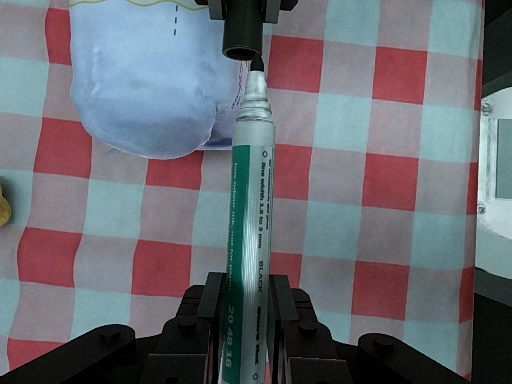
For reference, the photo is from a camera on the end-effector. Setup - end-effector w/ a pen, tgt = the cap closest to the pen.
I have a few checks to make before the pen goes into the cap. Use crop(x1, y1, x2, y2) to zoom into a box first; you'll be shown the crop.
crop(200, 10, 320, 130)
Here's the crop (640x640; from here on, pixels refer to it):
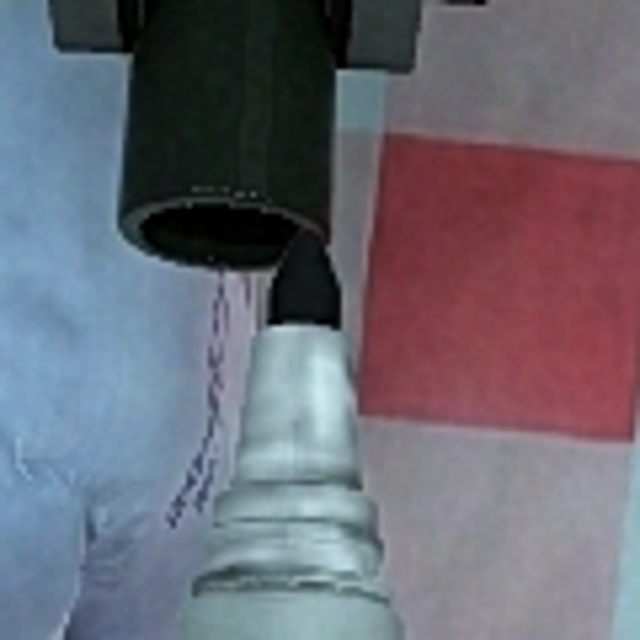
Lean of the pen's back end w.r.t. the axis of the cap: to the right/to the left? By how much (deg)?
1 degree right
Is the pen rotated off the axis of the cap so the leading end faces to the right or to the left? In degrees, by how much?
1 degree left
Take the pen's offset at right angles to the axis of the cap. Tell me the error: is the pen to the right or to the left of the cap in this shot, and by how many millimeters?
To the right, 6.0 millimeters
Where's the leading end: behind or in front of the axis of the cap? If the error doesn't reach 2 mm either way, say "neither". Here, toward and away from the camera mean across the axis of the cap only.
In front
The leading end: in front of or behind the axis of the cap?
In front
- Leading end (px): (307, 232)
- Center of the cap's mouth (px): (224, 236)
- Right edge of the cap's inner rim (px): (308, 241)
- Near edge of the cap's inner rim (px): (224, 205)
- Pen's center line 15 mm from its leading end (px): (298, 445)
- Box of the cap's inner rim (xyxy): [140, 205, 308, 264]
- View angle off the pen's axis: 70 degrees
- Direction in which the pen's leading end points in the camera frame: [0.04, -1.00, 0.04]
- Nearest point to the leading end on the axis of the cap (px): (221, 288)
